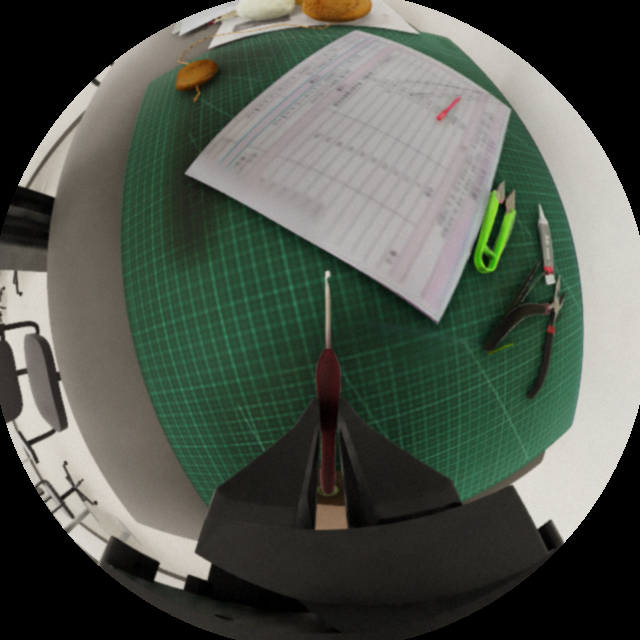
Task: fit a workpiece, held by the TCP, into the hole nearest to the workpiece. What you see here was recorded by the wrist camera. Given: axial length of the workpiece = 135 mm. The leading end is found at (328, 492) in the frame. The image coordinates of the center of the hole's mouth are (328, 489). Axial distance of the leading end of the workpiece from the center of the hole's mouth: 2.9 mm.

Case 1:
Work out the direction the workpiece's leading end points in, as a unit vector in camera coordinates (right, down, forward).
[0.01, 0.99, 0.15]

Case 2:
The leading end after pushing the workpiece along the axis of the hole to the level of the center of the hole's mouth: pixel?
(328, 495)

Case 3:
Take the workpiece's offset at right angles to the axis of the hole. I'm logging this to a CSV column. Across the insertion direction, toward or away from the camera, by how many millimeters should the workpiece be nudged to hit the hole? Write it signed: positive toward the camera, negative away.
-5.4

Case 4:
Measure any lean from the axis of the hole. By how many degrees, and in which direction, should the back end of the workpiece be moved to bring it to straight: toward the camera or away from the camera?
4°, away from the camera

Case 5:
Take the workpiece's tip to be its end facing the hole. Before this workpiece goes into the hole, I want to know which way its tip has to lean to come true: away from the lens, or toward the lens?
Toward the lens
